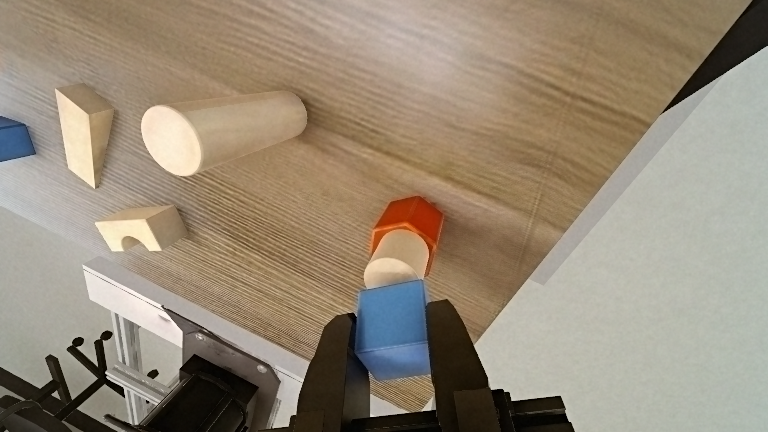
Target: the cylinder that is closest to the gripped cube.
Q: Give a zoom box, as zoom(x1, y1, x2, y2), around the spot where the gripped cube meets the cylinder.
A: zoom(310, 220, 480, 390)
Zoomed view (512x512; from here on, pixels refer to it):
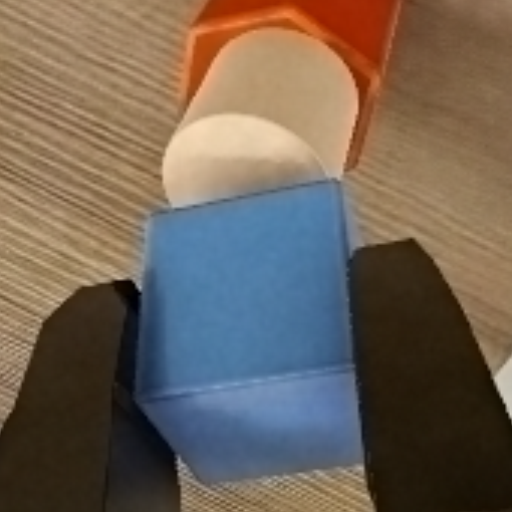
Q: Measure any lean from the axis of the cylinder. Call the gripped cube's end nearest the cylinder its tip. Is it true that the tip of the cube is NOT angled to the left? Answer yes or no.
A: no
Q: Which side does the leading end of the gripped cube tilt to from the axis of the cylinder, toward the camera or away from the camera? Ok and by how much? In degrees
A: toward, 10.0 degrees
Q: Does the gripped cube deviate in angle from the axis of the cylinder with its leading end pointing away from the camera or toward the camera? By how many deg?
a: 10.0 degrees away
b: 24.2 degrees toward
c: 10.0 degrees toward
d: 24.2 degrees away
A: c
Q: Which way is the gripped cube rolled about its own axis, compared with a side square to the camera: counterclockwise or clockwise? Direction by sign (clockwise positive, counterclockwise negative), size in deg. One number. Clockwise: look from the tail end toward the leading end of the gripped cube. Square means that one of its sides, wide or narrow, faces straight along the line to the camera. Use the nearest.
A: -14.2
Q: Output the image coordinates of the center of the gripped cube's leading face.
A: [265, 246]
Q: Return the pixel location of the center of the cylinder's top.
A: [244, 190]
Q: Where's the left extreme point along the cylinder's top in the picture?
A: [162, 157]
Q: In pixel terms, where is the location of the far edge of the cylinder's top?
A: [222, 252]
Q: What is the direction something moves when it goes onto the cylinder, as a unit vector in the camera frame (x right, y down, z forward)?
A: [0.27, -0.44, 0.86]
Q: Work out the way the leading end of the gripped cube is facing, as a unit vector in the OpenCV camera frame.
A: [0.00, -0.65, 0.76]
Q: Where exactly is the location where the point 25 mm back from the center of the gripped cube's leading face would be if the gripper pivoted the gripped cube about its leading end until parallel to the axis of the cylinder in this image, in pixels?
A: [222, 372]
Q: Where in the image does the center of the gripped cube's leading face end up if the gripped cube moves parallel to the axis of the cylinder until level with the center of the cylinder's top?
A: [277, 212]
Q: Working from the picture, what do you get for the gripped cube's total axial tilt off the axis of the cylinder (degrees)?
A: 20.7 degrees
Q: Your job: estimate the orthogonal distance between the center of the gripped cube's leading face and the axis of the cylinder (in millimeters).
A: 6.3 mm
